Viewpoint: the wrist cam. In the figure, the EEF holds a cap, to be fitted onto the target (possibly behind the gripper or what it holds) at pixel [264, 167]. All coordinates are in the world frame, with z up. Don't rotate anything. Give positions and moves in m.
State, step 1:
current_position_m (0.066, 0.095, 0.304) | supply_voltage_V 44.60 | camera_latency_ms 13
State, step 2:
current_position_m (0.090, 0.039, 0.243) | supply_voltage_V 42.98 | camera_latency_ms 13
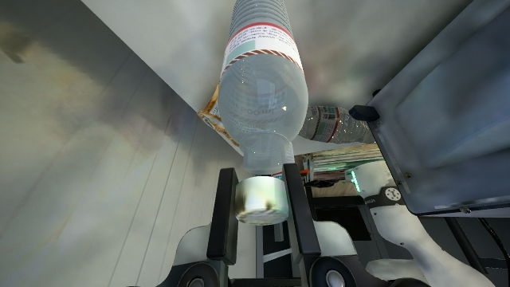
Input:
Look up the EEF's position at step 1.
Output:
(0.066, 0.095, 0.304)
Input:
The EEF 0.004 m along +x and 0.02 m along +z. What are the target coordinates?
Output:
(0.094, 0.039, 0.263)
